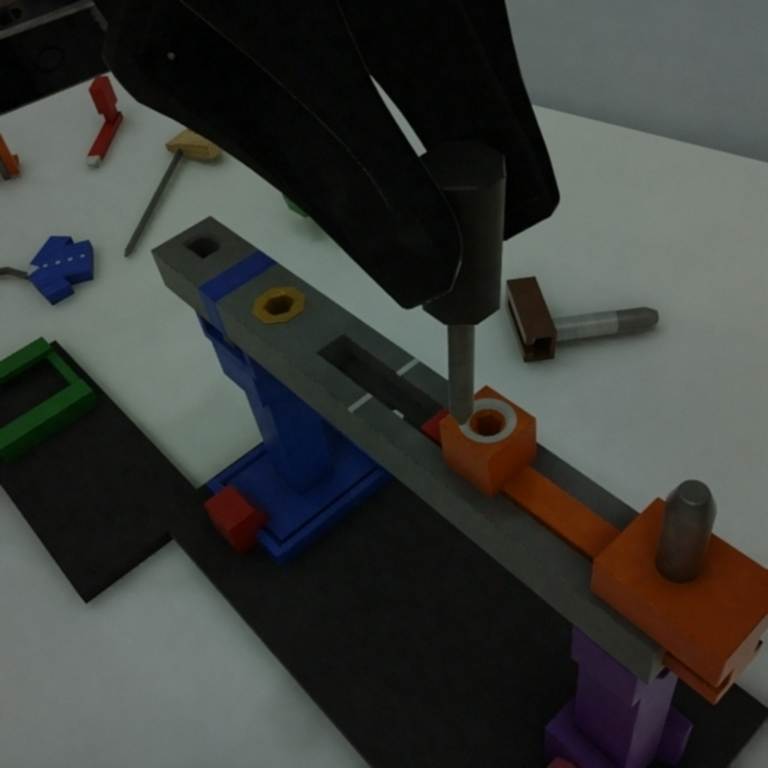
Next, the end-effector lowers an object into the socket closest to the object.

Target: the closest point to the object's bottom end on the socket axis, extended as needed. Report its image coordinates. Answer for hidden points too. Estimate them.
(485, 395)
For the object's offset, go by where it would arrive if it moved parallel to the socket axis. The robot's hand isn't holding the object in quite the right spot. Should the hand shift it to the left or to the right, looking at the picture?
It should shift it to the right.
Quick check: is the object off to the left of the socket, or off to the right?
It's off to the left.
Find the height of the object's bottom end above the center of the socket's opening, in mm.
9.4 mm
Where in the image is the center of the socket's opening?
(487, 420)
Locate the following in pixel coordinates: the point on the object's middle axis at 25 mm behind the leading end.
(461, 351)
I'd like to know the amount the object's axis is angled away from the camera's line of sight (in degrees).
39.3°
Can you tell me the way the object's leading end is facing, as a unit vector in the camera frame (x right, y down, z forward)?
[0.07, 0.67, 0.74]
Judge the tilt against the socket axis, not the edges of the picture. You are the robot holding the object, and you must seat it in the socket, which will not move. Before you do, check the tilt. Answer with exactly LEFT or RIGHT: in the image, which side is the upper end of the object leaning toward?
RIGHT
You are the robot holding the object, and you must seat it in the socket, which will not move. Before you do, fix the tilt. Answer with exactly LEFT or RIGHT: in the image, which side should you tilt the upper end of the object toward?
LEFT
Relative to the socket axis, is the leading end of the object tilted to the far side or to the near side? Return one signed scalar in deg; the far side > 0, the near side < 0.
+0.9
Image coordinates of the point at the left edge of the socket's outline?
(467, 421)
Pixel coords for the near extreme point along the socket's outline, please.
(488, 435)
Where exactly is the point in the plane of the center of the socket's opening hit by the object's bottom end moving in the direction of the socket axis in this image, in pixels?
(464, 446)
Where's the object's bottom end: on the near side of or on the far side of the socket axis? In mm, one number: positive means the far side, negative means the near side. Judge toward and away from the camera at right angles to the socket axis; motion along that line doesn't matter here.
-8.1
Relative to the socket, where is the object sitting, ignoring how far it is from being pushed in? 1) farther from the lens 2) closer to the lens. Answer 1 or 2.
2
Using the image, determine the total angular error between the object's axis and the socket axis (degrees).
3.8°
